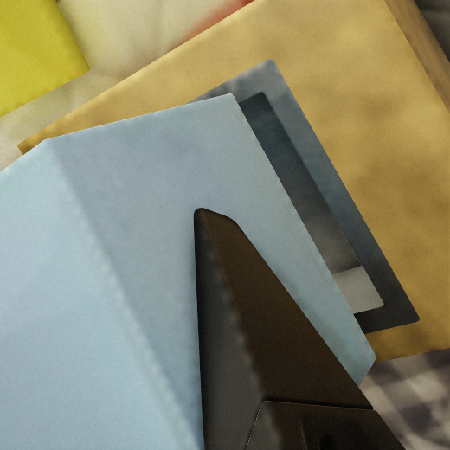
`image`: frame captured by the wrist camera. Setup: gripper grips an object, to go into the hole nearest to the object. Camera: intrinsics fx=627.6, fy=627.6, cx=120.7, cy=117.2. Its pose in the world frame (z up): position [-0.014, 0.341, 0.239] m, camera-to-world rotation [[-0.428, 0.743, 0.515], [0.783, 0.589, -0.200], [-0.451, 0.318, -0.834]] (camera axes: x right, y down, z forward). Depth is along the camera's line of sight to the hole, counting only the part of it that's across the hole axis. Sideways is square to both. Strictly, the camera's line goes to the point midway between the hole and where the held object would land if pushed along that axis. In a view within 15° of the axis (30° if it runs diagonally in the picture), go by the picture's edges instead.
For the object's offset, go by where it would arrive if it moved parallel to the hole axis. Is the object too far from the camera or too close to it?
Too close to the camera, by 5.3 mm.
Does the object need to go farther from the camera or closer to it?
Farther from the camera, by 5.3 mm.
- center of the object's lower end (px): (195, 268)
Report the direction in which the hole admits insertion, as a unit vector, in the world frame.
[0.00, 0.00, -1.00]
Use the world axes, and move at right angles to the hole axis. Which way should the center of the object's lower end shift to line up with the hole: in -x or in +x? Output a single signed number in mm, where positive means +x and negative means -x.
+5.2
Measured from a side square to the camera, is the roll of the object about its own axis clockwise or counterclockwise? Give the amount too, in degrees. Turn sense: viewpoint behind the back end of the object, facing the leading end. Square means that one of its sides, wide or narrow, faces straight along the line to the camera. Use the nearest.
clockwise, 7°
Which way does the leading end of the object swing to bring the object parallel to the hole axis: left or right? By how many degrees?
left, 12°
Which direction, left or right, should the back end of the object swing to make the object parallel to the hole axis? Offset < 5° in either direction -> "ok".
right
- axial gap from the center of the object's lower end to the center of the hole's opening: 24.5 mm
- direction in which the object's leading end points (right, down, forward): [0.58, -0.13, 0.80]
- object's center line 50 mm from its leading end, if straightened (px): (91, 422)
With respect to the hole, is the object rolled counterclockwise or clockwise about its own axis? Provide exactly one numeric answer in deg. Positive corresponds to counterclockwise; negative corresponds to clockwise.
+5
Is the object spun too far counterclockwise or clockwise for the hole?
Counterclockwise
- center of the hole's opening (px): (222, 237)
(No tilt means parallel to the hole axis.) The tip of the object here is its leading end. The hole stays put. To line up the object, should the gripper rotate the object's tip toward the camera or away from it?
Rotate the tip 5° toward the camera.
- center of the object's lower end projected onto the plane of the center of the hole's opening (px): (227, 221)
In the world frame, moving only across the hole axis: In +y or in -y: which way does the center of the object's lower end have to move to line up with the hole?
+y
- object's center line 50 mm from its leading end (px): (53, 362)
